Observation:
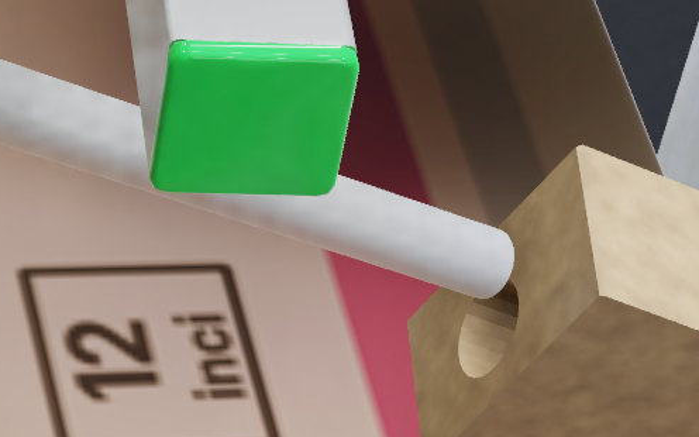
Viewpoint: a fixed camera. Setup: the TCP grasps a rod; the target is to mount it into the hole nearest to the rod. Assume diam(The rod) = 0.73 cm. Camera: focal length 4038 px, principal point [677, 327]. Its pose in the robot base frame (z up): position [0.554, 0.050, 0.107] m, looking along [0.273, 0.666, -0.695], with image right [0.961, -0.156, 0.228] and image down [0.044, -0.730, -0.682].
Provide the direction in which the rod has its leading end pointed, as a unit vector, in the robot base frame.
[0.85, 0.20, -0.49]
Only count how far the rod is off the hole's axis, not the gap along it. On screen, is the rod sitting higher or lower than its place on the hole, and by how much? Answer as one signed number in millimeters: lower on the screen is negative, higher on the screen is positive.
+6.1 mm
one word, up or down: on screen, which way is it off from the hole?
up
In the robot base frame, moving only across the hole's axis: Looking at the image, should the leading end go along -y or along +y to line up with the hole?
+y
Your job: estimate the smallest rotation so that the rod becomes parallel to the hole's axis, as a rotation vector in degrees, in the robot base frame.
[-4, -7, -10]
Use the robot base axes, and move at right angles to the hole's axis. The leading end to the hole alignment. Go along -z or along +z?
-z
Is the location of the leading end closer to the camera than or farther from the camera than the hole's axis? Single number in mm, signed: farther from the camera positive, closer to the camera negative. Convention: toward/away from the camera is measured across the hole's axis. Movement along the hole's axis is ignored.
-6.0
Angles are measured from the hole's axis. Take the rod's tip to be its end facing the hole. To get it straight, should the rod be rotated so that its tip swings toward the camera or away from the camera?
Toward the camera
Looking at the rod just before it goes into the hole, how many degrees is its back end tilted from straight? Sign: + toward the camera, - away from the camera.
+13°
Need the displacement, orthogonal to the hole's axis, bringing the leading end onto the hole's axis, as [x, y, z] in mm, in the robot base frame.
[-3.3, 0.7, -7.8]
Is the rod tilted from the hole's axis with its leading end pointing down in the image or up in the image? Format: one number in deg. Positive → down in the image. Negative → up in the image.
-1
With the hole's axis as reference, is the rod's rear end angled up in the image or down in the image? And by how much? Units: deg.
down, 1°
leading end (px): [488, 263]
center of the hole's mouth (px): [488, 327]
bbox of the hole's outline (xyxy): [458, 276, 518, 378]
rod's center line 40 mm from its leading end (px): [187, 163]
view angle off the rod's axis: 48°
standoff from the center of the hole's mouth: 5.9 mm
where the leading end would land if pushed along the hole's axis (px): [535, 281]
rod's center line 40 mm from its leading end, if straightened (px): [145, 137]
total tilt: 13°
